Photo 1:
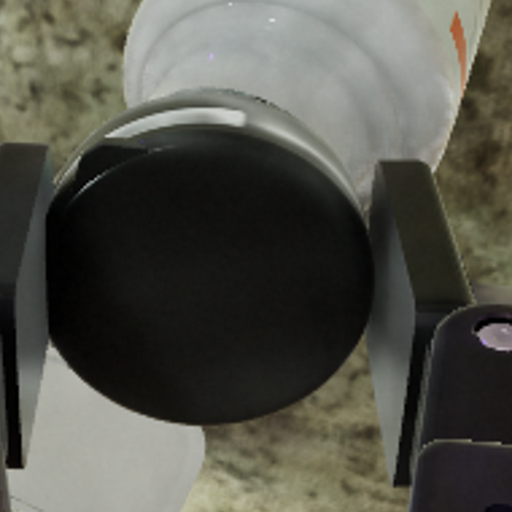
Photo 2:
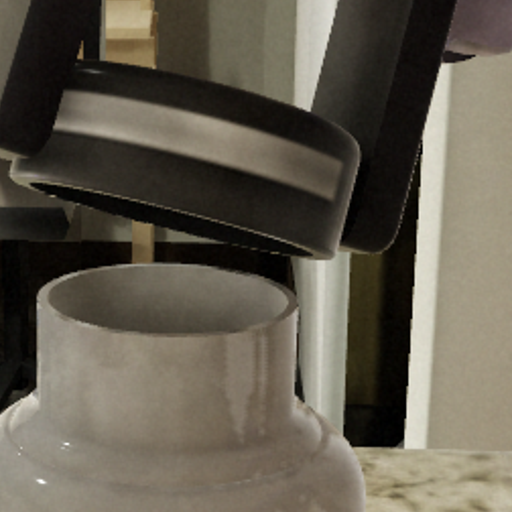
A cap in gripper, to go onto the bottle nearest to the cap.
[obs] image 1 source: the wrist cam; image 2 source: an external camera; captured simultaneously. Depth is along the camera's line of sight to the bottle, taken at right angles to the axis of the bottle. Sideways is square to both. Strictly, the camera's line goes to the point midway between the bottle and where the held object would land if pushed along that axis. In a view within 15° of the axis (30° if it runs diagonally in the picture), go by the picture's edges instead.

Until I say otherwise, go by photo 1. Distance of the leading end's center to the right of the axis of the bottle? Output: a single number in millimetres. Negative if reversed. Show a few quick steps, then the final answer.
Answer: Leading end at [205, 238], bottle at [230, 190]
Gap along the axis ≈ 9.8 mm
Pushed straight on, it lands at [230, 193]
Its miss has a component of 1.8 px to the right
Scale that way ≈ 7.6 px/mm
Offset = 1.8 / 7.6 = 0.2 mm
Answer: 0.2
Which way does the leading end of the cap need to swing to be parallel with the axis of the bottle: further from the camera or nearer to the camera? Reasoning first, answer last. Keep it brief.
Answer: Leading end at [205, 238]
10 mm back along its center line: [204, 276]
If it were straight, that would be at [178, 287]
The difference has a component of 17.9 px nearer to the camera
At about 5.84 px/mm, that's 17.9 / 5.84 = 3.1 mm
Its tail end leans asin(3.1 / 10) = 18° that way, so its leading end points further from the camera
Answer: nearer
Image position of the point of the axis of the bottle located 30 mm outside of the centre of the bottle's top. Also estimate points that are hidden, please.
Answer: [146, 339]
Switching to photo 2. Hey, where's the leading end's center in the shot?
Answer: [169, 220]
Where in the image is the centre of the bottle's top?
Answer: [166, 297]
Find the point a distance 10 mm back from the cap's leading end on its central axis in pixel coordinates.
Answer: [190, 139]
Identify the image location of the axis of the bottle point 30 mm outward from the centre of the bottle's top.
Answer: [171, 51]
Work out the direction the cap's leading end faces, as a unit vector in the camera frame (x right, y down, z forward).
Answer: [-0.25, 0.97, -0.03]
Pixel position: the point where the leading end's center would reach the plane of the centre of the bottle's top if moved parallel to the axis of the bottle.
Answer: [168, 298]
